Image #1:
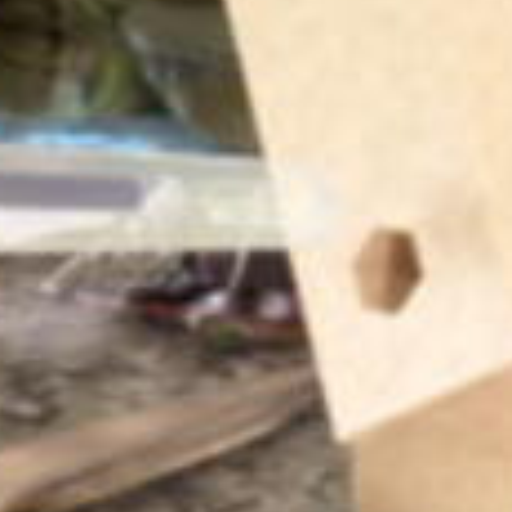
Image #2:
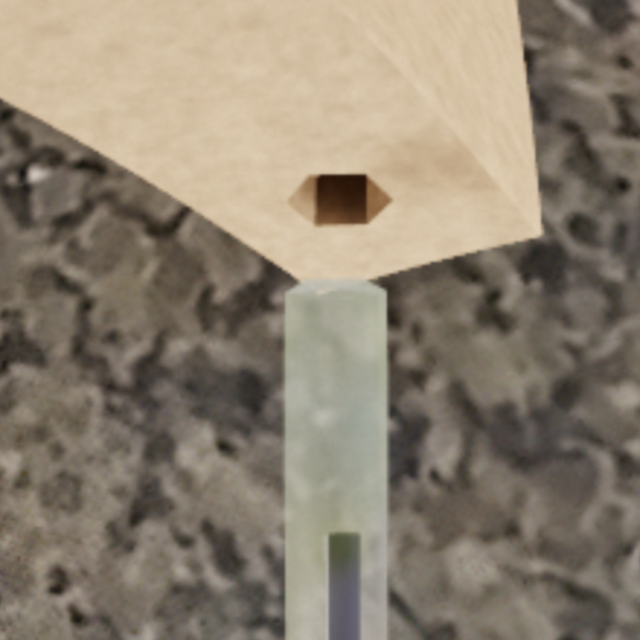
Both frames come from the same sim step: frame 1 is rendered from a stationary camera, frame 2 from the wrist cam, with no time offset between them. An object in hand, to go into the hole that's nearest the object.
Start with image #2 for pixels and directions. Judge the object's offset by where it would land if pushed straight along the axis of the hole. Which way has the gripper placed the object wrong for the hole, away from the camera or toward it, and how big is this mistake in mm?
Toward the camera, 4 mm.
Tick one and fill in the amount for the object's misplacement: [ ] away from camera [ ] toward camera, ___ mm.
Toward camera, 4 mm
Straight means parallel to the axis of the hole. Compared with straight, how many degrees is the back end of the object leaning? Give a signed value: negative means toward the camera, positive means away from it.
+11.1°
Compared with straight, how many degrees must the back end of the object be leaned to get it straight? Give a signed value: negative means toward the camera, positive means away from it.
-11.1°
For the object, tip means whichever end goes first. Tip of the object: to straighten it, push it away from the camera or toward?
Away
